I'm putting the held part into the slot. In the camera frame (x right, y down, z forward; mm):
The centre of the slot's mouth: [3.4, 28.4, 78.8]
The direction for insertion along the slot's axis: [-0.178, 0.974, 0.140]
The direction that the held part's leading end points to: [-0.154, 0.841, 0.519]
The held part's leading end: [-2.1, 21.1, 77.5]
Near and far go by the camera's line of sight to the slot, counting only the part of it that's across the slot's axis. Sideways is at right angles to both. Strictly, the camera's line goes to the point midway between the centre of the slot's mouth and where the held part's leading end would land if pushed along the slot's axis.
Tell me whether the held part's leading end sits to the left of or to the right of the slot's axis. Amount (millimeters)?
Left, 6.7 mm
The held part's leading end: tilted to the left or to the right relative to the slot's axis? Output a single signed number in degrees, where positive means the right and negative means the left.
-2
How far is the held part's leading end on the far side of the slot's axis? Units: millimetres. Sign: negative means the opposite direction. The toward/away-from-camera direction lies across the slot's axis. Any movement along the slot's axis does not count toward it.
-0.8
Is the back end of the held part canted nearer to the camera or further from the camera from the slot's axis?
Nearer
